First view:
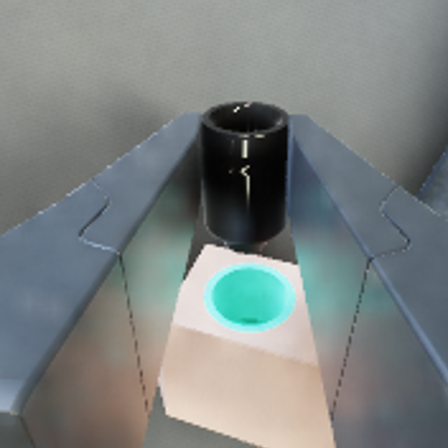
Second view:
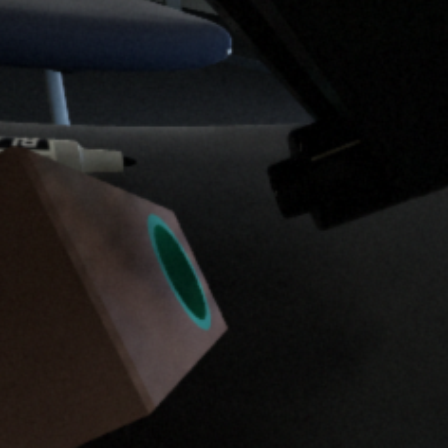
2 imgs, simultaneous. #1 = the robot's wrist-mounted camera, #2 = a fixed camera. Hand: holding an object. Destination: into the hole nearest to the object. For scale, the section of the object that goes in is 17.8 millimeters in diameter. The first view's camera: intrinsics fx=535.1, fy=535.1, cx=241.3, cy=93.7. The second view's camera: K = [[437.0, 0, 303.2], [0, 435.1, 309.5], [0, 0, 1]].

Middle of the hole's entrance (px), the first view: [249, 294]
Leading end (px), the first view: [245, 242]
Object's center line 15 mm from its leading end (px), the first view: [245, 181]
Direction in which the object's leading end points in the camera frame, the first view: [0.00, 0.94, 0.34]
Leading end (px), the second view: [275, 194]
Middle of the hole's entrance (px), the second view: [181, 272]
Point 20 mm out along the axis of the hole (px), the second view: [284, 227]
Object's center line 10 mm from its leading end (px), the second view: [329, 175]
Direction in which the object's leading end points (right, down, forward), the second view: [-0.94, 0.34, -0.02]
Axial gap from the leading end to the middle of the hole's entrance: 20.8 mm
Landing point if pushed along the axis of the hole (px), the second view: [166, 242]
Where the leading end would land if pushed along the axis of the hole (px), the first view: [244, 313]
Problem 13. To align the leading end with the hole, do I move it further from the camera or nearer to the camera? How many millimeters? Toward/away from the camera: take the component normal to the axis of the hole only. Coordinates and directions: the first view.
5.7 mm further
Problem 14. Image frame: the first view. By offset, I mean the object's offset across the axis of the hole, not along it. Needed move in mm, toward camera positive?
-5.7 mm
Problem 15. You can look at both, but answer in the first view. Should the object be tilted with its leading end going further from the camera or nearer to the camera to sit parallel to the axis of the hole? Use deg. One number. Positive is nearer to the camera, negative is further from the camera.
-4
